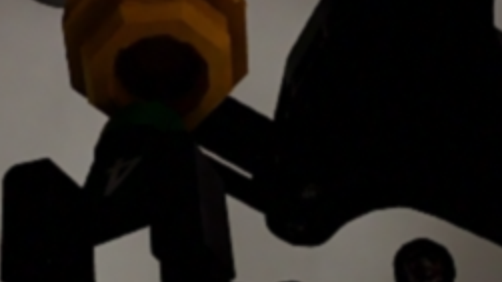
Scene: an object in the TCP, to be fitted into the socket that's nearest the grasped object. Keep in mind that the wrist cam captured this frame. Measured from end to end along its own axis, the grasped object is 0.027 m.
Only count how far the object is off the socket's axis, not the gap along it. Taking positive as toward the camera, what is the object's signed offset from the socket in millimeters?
-9.7 mm
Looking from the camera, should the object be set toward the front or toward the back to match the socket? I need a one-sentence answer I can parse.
It should be set toward the front.
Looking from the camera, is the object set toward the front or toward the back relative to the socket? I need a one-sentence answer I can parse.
It is set toward the back.
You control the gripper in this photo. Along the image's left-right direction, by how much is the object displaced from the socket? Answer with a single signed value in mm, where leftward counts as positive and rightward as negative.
+2.2 mm
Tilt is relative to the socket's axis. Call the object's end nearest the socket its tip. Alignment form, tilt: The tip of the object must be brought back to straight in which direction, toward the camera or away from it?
The tip must be brought back 6.7° toward the camera.
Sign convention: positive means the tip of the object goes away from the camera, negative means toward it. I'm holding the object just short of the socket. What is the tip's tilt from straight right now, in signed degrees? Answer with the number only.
6.7
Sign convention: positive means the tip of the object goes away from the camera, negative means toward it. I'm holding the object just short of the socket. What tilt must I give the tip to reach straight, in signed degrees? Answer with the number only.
-6.7
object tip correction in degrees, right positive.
-8.6
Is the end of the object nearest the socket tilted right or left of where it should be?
right
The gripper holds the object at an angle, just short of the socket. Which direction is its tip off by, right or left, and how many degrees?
Right, 8.6 degrees
